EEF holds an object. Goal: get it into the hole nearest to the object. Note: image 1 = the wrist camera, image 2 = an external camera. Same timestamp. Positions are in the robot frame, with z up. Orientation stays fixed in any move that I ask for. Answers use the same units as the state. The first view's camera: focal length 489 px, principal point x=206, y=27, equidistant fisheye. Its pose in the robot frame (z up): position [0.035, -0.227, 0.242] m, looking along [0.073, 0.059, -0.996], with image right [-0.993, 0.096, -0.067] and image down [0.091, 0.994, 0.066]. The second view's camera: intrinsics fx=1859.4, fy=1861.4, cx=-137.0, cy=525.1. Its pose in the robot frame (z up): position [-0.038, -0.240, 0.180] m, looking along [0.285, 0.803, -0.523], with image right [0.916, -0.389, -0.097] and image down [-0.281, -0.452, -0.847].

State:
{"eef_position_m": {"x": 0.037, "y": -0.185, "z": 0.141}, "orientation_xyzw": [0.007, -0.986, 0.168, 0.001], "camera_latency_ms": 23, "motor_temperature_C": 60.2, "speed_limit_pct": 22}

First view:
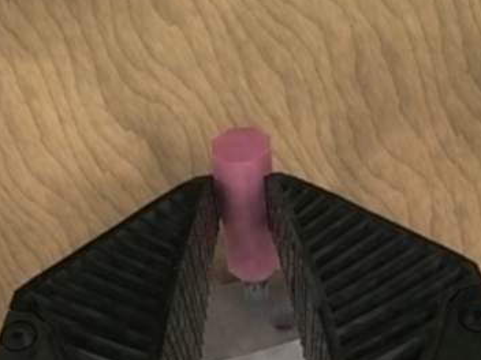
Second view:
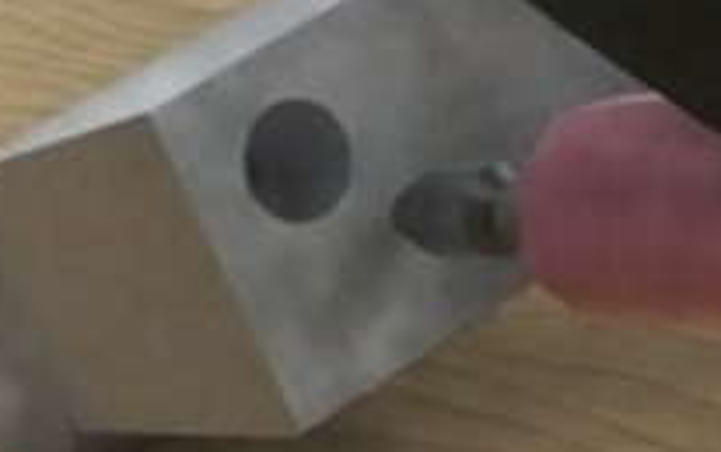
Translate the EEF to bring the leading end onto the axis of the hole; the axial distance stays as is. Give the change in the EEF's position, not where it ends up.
{"x": -0.007, "y": 0.002, "z": 0.005}
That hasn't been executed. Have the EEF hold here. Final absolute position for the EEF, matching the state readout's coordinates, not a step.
{"x": 0.037, "y": -0.185, "z": 0.141}
